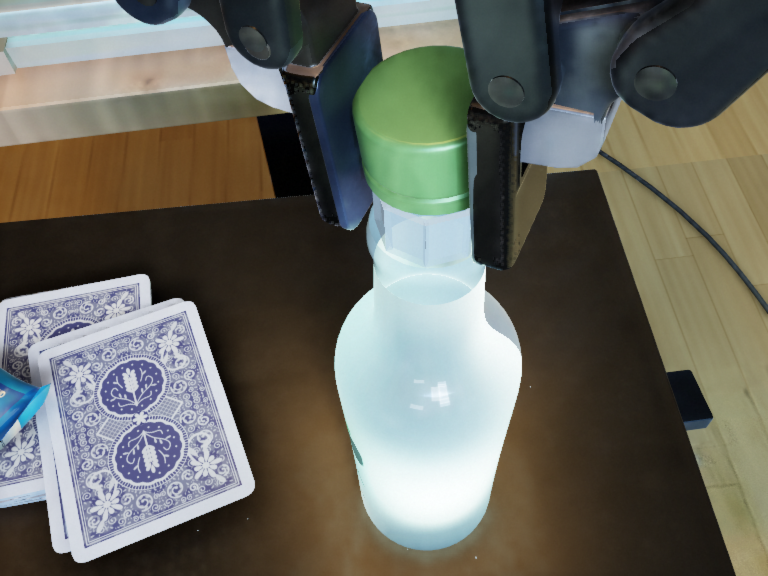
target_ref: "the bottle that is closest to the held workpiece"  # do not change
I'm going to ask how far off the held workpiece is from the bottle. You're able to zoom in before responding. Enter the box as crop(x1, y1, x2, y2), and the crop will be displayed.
crop(300, 40, 550, 290)
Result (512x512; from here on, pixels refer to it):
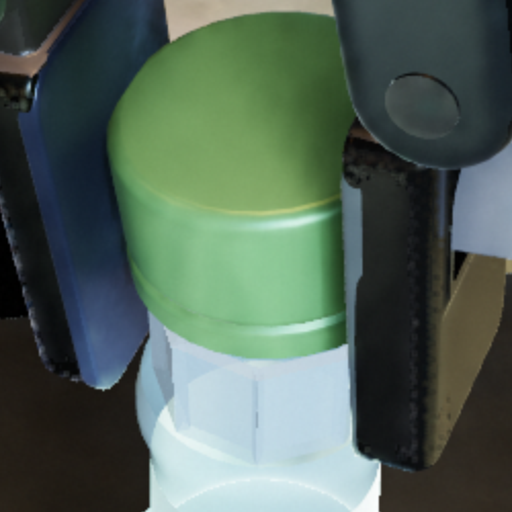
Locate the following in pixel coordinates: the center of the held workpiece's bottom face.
(279, 246)
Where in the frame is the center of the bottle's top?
(268, 286)
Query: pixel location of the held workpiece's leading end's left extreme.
(130, 253)
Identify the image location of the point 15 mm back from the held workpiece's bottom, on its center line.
(267, 117)
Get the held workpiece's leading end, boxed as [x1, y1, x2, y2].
[130, 143, 432, 360]
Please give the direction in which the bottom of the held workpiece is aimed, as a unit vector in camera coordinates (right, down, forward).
[0.12, 0.58, 0.80]
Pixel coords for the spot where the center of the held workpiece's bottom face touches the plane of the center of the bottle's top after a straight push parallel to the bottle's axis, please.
(279, 261)
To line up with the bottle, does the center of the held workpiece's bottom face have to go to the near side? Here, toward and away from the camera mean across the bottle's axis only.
Yes
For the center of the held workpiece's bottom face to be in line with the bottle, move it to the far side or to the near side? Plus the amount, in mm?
Near side, 3.2 mm
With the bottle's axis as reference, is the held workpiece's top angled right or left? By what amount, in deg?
Left, 5 degrees
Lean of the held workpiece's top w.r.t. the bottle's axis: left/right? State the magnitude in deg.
Left, 5 degrees
